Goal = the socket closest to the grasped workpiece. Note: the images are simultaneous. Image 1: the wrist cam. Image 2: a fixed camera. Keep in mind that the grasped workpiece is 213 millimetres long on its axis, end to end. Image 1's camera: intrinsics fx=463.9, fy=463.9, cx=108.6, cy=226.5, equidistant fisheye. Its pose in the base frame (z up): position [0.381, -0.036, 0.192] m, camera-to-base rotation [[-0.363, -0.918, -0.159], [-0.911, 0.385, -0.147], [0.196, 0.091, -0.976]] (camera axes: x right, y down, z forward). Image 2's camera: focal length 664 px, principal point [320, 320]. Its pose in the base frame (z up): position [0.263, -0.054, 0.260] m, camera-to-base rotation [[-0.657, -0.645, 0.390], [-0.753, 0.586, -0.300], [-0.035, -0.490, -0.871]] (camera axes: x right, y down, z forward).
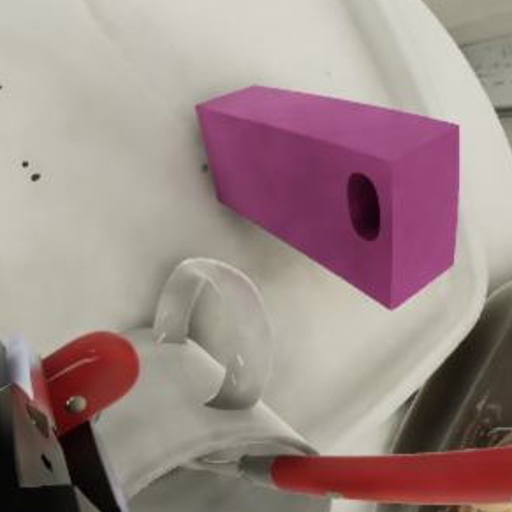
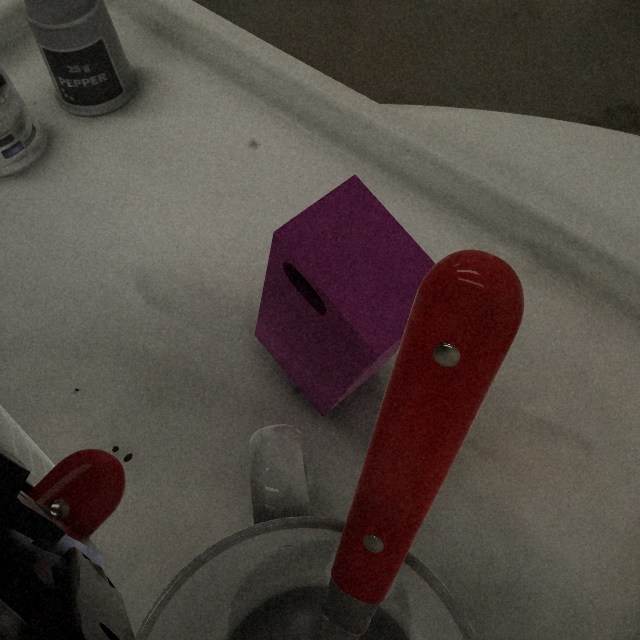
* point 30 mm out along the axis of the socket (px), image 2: [220, 352]
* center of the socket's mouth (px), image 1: [363, 207]
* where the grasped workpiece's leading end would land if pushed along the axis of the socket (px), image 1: [365, 227]
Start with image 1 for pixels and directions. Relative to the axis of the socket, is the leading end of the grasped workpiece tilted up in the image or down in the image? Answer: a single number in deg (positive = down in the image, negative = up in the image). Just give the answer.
-9
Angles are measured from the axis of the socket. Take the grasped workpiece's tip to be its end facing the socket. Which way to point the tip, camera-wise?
Away from the camera.
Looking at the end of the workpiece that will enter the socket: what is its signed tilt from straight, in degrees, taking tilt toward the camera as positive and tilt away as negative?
3°
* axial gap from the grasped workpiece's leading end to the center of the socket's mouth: 67.1 mm
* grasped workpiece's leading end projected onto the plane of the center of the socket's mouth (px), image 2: [317, 303]
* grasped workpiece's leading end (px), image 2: [116, 457]
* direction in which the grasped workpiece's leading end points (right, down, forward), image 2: [0.64, -0.68, 0.37]
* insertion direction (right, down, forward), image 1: [0.91, -0.39, 0.15]
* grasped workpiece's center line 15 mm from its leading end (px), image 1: [76, 384]
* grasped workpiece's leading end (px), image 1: [134, 346]
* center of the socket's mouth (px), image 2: [304, 288]
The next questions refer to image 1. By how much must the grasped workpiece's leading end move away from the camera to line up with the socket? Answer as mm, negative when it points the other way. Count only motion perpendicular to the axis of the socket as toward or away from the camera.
-3.2
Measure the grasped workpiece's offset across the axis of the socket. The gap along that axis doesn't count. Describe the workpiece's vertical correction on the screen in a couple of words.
Move it up
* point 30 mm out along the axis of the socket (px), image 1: [272, 256]
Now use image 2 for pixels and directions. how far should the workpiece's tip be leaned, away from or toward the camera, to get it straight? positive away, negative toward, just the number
-5°
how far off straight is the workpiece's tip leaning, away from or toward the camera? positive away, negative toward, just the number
+5°
